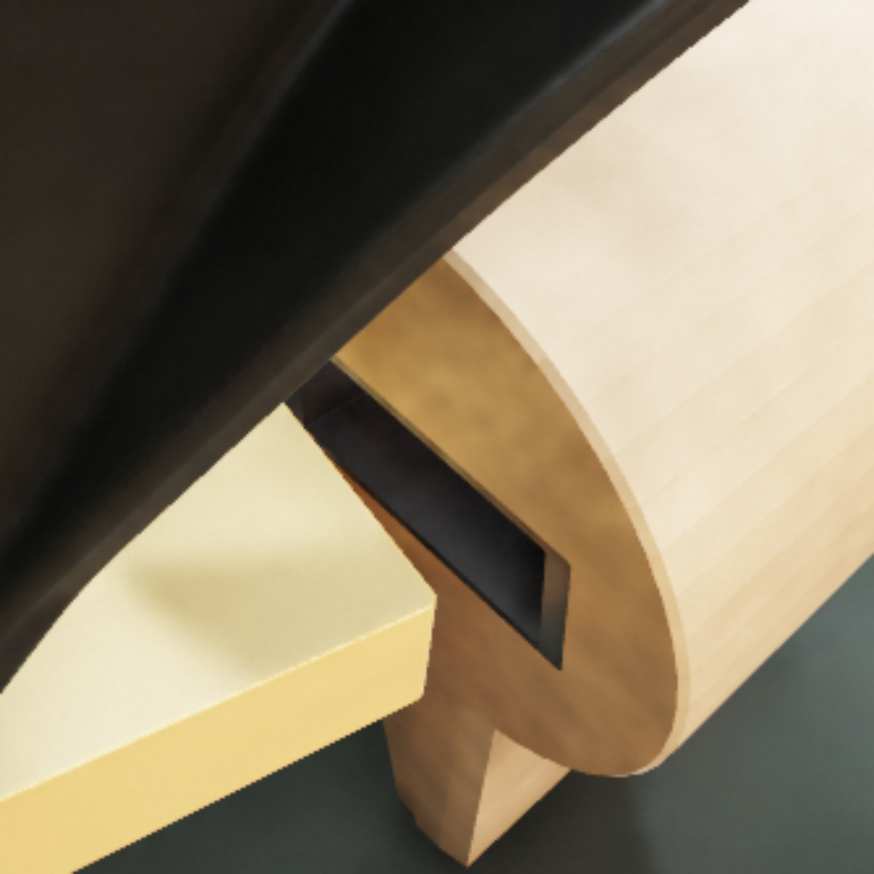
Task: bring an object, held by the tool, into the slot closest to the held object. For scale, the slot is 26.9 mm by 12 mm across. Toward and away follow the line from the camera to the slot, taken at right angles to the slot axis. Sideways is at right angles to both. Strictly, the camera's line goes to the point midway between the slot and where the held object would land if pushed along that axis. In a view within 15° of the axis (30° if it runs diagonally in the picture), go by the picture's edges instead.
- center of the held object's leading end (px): (349, 536)
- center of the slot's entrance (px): (415, 484)
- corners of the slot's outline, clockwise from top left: (292, 325), (546, 551), (539, 644), (304, 427)
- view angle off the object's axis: 70°
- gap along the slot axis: 4 mm
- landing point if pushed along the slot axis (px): (400, 501)
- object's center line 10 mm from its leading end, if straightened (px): (218, 625)

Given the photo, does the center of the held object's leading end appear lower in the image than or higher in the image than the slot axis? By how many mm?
0 mm

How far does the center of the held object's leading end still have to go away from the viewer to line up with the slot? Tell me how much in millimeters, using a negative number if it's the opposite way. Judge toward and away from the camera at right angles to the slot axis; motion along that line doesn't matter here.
-4

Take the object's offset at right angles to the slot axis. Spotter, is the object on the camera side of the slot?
No

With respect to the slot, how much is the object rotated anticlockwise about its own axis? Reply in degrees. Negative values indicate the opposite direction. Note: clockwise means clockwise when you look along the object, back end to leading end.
5

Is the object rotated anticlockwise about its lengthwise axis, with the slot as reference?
yes

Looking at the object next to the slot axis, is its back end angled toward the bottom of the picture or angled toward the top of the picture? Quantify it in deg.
up, 14°

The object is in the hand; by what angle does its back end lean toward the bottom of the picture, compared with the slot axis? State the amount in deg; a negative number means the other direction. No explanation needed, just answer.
-14
